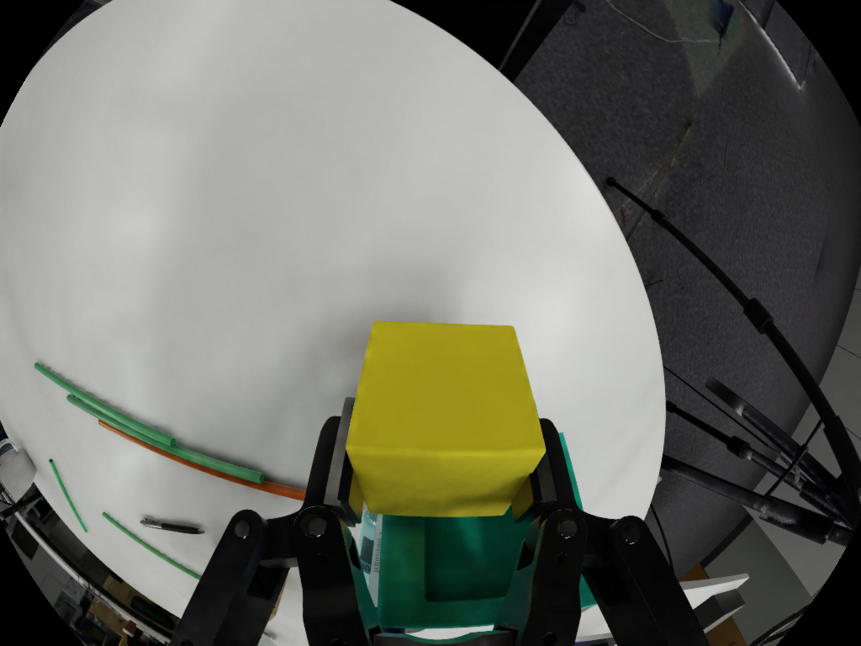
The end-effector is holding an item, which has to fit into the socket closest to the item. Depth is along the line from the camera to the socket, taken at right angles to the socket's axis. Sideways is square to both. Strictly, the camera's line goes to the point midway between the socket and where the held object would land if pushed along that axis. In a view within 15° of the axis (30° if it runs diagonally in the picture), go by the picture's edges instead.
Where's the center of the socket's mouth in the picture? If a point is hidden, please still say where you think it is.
[490, 536]
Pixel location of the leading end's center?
[437, 458]
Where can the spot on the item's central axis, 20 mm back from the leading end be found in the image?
[440, 432]
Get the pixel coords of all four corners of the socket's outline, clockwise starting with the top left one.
[424, 480], [540, 475], [559, 588], [424, 601]
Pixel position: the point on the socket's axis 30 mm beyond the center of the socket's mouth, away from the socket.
[508, 513]
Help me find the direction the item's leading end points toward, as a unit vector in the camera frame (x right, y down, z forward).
[-0.03, 0.79, 0.62]
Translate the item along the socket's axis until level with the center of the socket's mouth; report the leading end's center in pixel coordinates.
[435, 469]
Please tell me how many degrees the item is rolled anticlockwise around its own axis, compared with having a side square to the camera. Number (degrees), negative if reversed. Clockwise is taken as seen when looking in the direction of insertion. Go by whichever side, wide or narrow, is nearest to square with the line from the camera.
5
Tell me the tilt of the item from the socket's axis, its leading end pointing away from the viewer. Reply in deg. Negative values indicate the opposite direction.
-1
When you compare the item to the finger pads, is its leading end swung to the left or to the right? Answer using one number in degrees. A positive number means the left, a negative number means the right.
0
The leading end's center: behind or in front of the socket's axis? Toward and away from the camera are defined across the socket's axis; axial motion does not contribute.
Behind
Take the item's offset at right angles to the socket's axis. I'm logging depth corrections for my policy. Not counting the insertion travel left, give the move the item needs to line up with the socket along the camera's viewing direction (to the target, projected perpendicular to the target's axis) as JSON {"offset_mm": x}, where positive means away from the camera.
{"offset_mm": -21.1}
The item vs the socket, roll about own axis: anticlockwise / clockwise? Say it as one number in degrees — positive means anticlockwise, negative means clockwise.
-1
